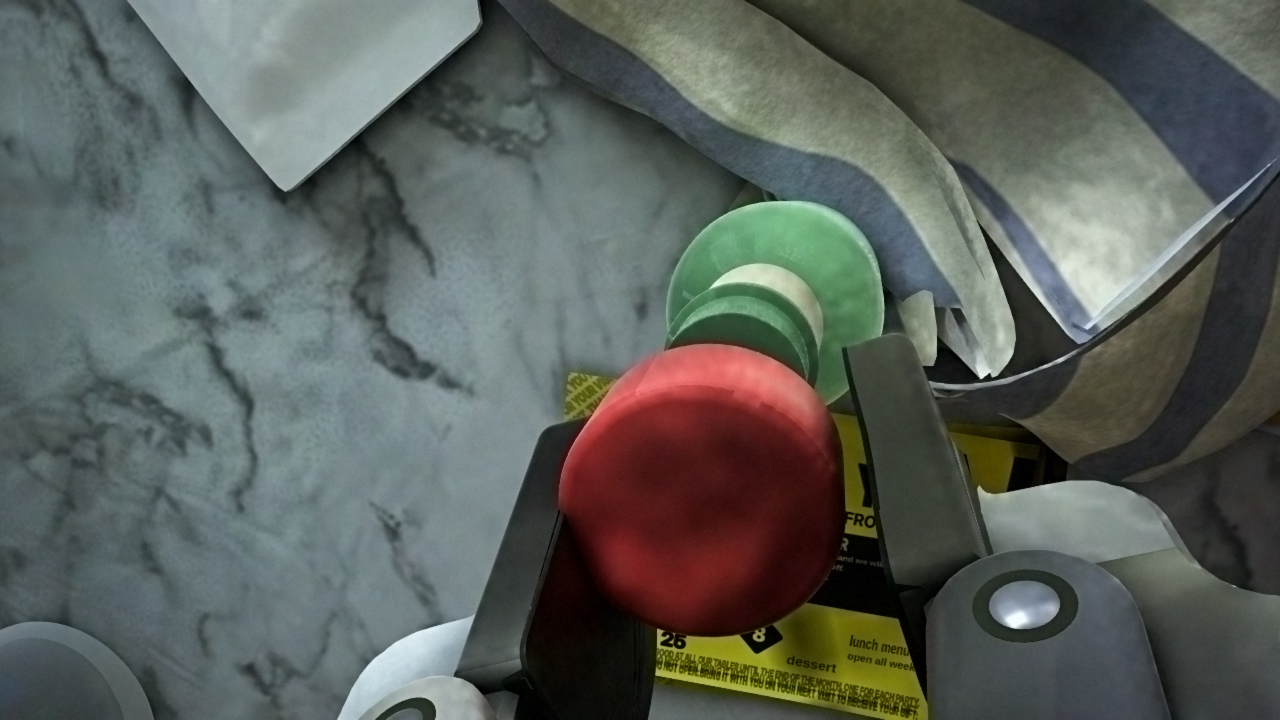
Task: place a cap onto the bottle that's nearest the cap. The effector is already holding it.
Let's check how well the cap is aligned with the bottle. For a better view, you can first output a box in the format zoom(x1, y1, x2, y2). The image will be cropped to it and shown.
zoom(470, 190, 920, 640)
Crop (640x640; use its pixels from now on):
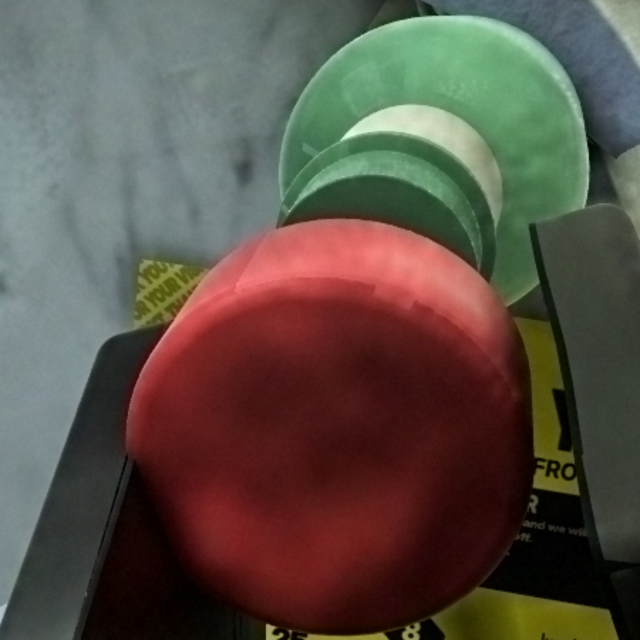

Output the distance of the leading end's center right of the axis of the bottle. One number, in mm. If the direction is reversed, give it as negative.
0

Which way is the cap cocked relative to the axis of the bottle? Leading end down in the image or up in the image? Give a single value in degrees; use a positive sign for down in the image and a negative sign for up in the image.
-7

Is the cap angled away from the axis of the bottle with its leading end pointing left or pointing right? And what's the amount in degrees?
right, 2°

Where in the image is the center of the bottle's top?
x=370, y=280

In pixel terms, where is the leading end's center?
x=345, y=387

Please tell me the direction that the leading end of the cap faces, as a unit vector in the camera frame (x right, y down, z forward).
[0.18, -0.30, 0.94]

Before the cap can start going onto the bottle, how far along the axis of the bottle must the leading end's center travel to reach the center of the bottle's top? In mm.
Hard to tell when looking along the axis: about 33 to 47 mm. A side view would settle it.

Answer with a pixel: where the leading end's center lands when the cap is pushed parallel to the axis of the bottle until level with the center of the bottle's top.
x=374, y=282
